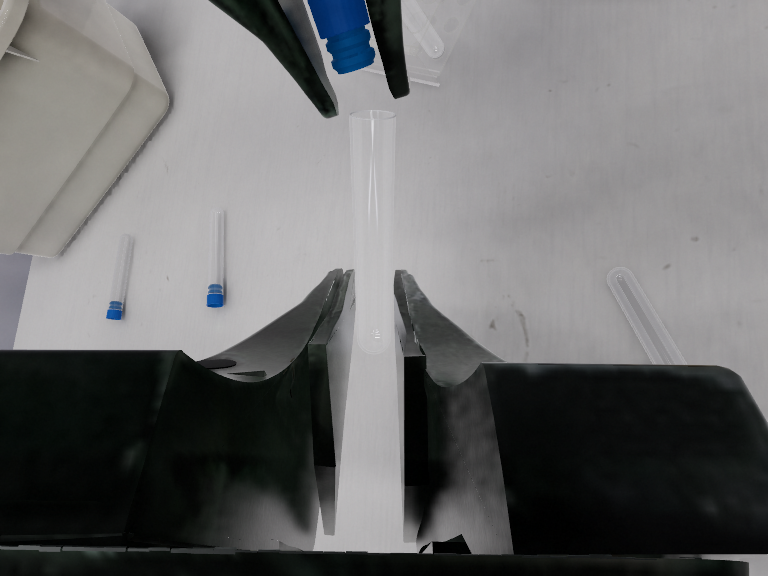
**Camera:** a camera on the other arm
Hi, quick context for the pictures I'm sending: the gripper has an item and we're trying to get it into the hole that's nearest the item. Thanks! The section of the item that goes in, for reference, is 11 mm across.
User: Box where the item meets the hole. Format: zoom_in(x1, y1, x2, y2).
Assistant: zoom_in(270, 0, 440, 170)
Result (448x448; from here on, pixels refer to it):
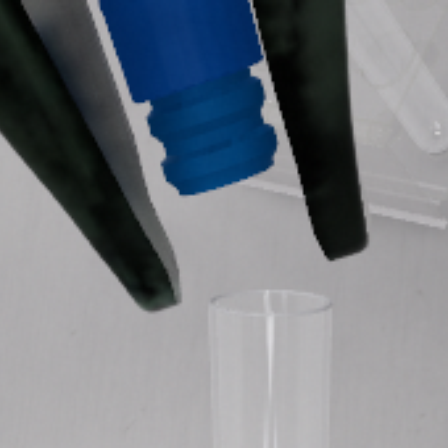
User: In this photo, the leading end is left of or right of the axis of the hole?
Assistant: Left
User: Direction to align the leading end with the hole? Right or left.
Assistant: Right
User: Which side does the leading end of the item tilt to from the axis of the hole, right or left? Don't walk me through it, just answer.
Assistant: Right
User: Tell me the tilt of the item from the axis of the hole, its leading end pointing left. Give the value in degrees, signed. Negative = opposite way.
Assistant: -16
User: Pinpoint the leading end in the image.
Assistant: (226, 179)
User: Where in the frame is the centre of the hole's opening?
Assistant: (270, 301)
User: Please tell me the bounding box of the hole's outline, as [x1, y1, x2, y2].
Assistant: [211, 290, 328, 312]
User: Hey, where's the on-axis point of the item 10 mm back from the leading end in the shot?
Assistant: (192, 61)
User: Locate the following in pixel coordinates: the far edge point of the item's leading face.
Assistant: (227, 172)
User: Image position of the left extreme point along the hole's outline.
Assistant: (211, 301)
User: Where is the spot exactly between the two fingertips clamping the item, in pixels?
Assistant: (236, 173)
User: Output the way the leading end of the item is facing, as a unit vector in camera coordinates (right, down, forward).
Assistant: [0.28, 0.81, 0.52]
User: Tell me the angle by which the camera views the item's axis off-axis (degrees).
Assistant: 84
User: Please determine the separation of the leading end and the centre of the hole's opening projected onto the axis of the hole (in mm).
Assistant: 11
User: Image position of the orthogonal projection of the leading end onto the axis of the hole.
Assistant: (269, 181)
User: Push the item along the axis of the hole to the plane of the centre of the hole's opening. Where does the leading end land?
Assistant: (229, 297)
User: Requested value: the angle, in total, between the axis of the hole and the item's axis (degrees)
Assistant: 17
